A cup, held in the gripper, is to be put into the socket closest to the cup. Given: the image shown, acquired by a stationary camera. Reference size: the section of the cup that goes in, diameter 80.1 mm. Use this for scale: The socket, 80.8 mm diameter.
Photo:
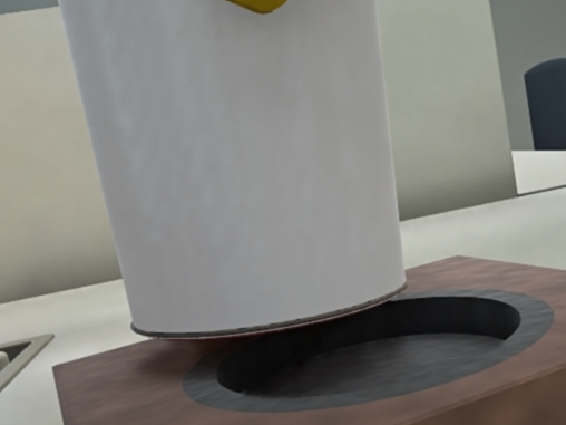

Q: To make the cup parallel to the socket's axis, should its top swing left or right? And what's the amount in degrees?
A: left, 3°
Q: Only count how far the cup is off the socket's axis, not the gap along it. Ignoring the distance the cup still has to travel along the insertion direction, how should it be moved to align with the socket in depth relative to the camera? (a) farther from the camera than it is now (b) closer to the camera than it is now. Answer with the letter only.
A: b
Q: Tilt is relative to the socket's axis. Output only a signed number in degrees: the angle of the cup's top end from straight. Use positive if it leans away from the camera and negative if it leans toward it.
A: 2
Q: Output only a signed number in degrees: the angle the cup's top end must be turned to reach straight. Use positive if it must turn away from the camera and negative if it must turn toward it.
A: -2
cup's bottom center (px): (273, 306)
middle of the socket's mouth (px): (368, 338)
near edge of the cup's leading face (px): (271, 335)
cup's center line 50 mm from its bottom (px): (245, 133)
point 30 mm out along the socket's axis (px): (346, 227)
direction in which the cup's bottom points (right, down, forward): [0.13, 0.97, 0.18]
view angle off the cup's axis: 80°
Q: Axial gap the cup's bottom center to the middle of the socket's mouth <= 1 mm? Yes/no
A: no
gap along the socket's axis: 8.4 mm
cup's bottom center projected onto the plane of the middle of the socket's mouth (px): (279, 333)
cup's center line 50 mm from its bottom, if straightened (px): (235, 134)
